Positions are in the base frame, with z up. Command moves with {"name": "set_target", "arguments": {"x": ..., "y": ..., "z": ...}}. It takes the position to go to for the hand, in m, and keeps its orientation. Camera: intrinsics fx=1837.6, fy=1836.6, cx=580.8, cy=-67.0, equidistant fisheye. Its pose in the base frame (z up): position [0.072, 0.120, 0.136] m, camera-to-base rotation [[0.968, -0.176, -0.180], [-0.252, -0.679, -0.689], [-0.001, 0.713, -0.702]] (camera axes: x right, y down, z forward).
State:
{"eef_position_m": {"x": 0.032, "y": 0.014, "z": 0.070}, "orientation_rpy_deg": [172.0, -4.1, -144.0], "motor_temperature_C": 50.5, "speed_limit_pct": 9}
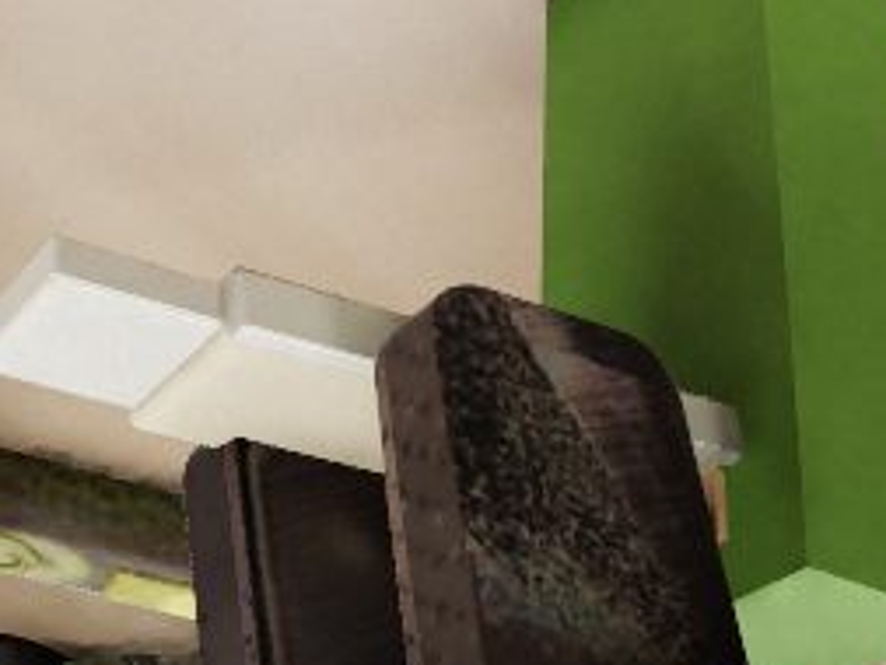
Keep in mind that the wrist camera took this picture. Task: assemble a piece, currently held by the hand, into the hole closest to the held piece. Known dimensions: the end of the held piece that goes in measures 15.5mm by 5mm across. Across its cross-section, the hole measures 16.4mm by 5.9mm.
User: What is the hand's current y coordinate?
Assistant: 0.014
